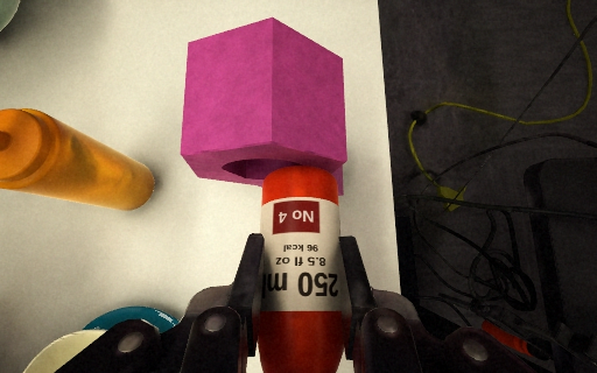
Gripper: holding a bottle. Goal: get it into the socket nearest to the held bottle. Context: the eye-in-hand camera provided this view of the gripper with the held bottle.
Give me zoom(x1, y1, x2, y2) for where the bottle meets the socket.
zoom(90, 73, 390, 373)
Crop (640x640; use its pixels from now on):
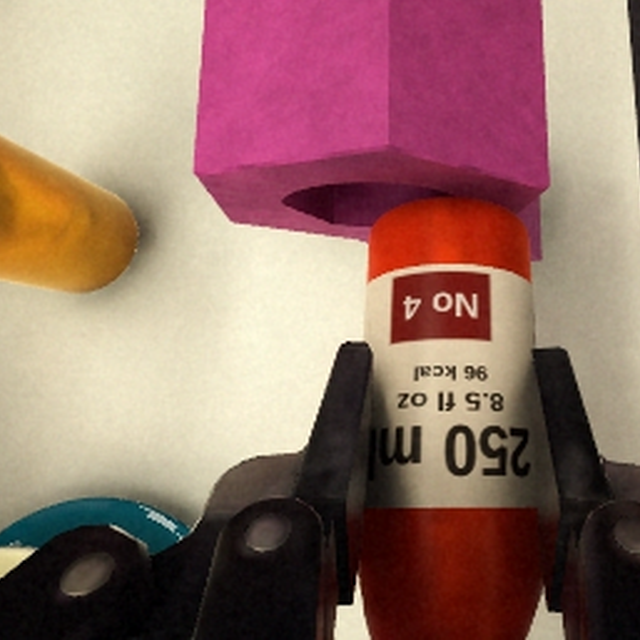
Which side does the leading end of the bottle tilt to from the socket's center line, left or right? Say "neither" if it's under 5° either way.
neither
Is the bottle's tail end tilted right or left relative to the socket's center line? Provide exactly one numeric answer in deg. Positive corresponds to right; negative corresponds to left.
-0.9
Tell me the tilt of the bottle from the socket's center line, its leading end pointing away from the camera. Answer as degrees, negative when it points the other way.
12.2
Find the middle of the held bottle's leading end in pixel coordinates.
(448, 226)
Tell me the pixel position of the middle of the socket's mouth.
(374, 207)
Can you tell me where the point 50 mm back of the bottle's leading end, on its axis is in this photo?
(450, 486)
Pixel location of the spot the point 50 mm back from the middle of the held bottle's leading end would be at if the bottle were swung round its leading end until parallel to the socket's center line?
(451, 481)
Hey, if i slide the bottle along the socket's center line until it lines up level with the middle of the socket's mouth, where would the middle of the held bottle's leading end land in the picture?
(448, 206)
